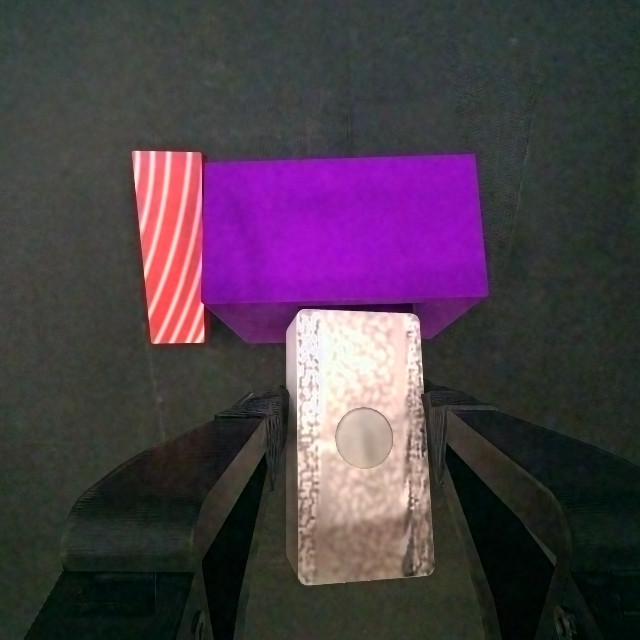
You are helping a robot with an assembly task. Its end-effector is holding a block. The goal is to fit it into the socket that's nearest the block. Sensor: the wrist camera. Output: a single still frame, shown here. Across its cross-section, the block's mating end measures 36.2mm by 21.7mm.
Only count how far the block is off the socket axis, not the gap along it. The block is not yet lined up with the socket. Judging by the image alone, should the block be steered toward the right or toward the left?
Toward the right
